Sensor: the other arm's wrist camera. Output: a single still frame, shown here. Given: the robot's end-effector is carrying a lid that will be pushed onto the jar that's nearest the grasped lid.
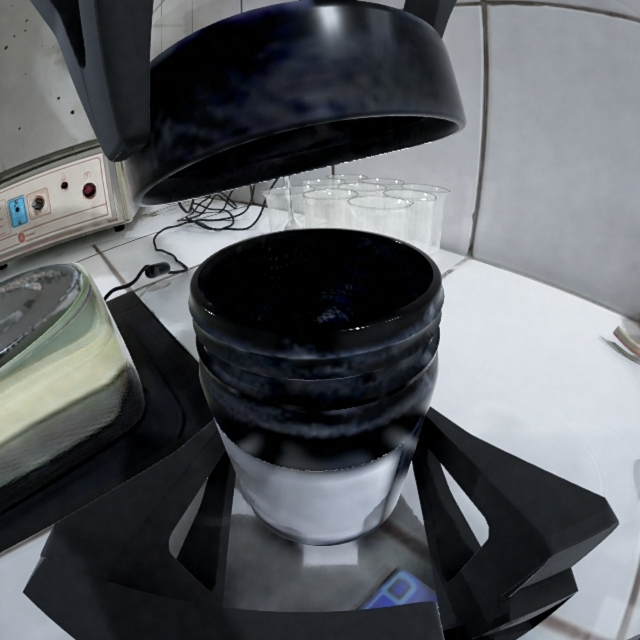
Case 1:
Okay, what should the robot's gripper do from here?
Tilt the lid's tail end 11° to the right and 11° nearer to the camera, pivoting on its lower end. Move the lid 2 mm to the right and 3 mm further from the camera. Then push it straight on.
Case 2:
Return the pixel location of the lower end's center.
(299, 160)
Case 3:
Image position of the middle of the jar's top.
(314, 261)
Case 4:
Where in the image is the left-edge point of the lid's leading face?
(152, 207)
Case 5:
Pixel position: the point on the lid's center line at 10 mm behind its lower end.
(287, 115)
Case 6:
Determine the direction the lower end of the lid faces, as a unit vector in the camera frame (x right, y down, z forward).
[0.22, 0.90, 0.36]
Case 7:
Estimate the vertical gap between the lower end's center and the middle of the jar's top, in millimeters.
23
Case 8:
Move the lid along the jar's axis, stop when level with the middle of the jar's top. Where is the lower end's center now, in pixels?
(304, 266)
